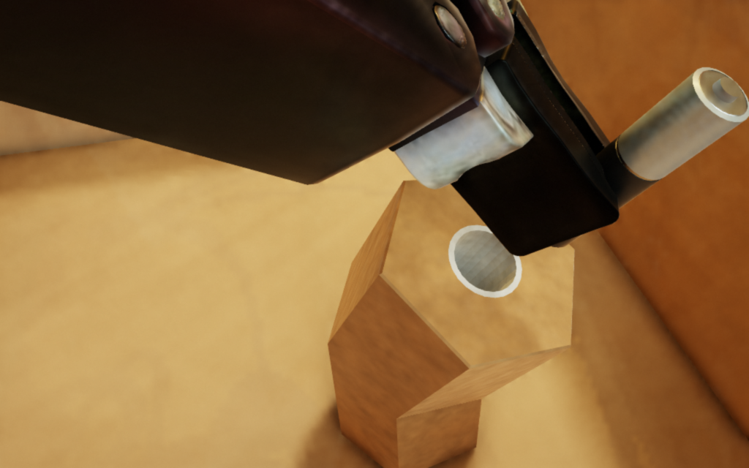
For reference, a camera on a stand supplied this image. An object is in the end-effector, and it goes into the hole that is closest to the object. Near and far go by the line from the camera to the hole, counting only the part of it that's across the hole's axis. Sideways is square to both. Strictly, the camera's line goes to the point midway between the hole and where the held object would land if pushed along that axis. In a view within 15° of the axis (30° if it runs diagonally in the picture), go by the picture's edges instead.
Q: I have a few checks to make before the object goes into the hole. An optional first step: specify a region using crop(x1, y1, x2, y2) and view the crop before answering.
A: crop(380, 90, 720, 430)
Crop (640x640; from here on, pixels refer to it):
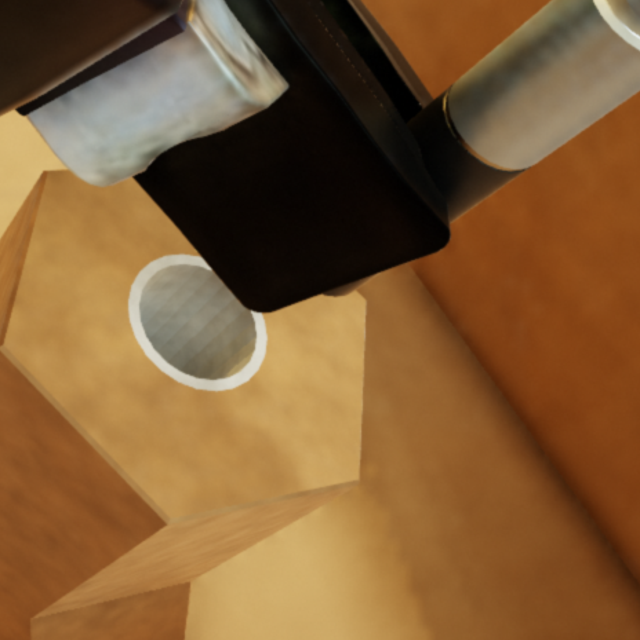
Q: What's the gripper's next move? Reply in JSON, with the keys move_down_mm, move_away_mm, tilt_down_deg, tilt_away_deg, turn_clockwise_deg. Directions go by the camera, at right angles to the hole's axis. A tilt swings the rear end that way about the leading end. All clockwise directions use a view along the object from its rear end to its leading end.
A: {"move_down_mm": -4.2, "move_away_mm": -3.9, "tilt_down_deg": -3, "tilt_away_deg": 0, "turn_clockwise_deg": 0}
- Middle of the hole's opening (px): (198, 320)
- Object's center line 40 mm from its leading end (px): (618, 25)
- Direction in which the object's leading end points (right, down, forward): [-0.36, 0.46, 0.82]
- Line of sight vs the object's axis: 47°
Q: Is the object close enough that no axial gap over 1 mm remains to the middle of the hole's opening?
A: No
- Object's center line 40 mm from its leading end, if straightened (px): (597, 8)
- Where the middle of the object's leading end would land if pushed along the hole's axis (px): (240, 328)
